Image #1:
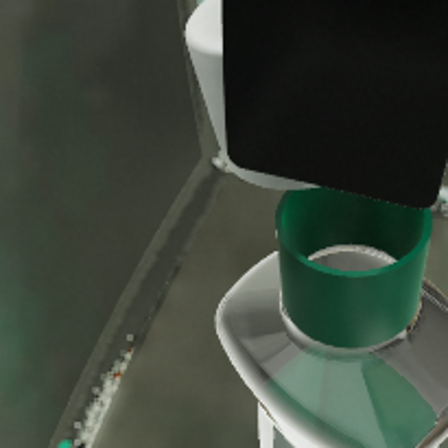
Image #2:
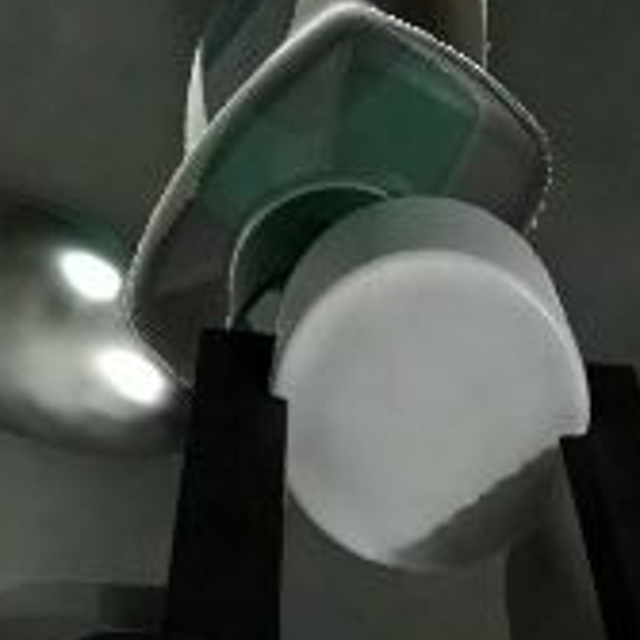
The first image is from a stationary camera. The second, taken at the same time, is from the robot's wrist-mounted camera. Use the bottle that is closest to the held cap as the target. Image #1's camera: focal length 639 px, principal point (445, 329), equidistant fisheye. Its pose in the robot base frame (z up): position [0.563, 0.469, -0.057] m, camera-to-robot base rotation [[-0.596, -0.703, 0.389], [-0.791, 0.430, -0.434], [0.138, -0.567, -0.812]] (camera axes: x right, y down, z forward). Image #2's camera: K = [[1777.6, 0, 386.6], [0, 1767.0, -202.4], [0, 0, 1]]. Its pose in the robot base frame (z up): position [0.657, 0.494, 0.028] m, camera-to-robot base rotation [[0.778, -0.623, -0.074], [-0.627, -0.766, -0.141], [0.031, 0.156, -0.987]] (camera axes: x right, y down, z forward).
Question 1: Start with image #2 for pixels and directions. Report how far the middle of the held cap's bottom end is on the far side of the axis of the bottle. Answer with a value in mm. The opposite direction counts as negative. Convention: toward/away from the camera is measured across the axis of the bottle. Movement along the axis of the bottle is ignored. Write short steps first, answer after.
Image #2: leading end at (420, 338), bottle at (339, 365)
Image #1: leading end at (312, 127), bottle at (354, 215)
Let g be the gap along the axis, d the offset away from image #2's camera, and s the offset to the right in image #2
s ≈ 6.9 mm
In image #2 it looks -2.0 mm out along the axis: 0.45 g + 0.89 d - 0.04 s = -2.0
In image #1 it looks 11.0 mm out along the axis: 0.7 g - 0.03 d + 0.71 s = 11.0
Solving: g = 8.4 mm, d = -6.2 mm
Final answer: -6.2

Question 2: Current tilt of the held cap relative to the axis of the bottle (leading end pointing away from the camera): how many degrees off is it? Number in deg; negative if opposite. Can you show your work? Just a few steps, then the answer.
Leading end at (420, 338)
10 mm back along its center line: (424, 377)
If it were straight, that would be at (426, 398)
The difference has a component of 20.6 px toward the camera
At about 12.27 px/mm, that's 20.6 / 12.27 = 1.7 mm
Its back end leans asin(1.7 / 10) = 10° that way, so its leading end points away from the camera
Final answer: +10

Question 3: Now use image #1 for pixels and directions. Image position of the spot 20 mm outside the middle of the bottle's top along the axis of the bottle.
(361, 84)

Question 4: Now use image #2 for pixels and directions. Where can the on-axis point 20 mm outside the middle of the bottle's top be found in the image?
(340, 490)

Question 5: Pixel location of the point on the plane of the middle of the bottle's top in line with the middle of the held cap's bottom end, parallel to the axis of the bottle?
(415, 293)

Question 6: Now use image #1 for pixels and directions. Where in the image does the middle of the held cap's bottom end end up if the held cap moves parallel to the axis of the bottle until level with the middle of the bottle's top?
(312, 177)
